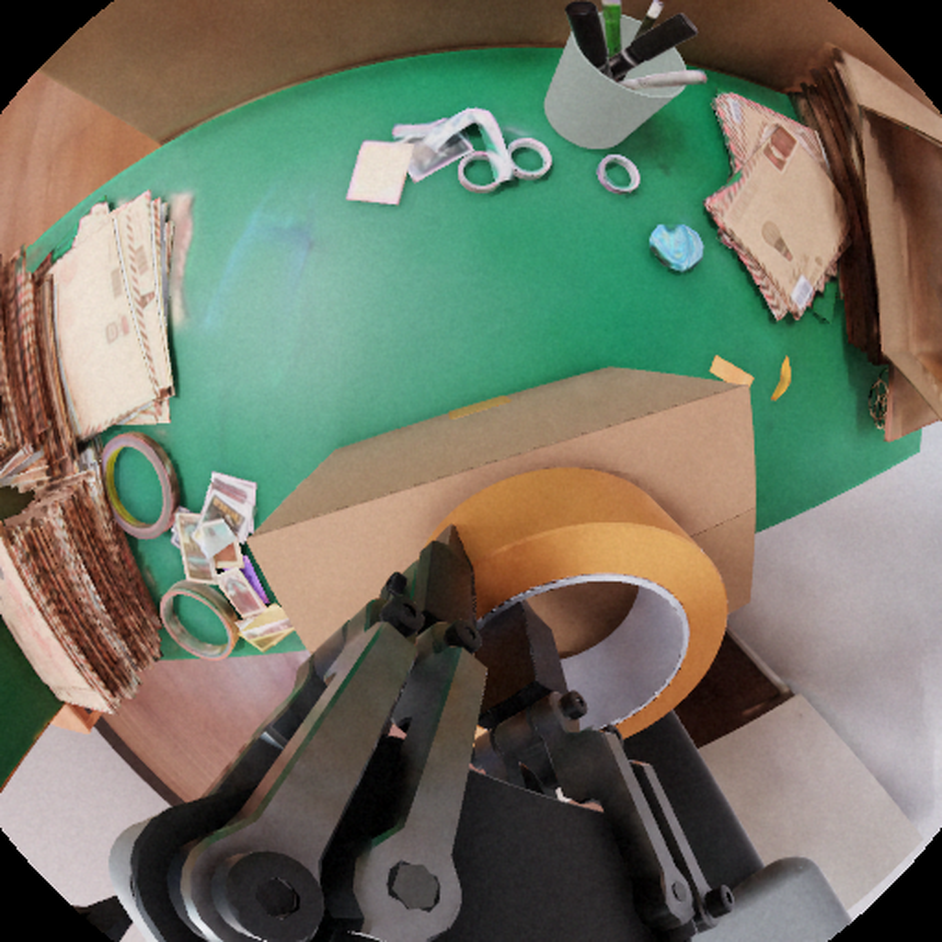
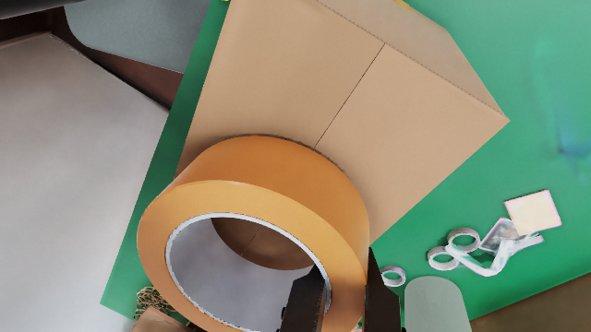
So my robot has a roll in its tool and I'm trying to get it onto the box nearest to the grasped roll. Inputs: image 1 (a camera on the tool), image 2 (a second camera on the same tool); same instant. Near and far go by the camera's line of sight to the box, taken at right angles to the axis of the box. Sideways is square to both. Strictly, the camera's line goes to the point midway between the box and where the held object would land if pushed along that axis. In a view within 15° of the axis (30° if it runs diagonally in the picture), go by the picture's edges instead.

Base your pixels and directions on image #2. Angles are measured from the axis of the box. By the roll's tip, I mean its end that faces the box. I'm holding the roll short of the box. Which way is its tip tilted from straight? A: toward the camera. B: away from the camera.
B
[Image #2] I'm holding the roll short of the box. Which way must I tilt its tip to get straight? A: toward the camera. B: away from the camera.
A
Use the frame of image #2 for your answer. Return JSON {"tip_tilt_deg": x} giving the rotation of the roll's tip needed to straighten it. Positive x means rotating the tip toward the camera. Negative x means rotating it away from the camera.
{"tip_tilt_deg": 5}
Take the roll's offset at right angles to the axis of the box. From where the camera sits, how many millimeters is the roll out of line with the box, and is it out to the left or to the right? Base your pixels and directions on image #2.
2.3 mm, to the right
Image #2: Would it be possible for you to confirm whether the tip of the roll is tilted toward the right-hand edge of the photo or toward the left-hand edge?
It is tilted toward the right-hand edge.
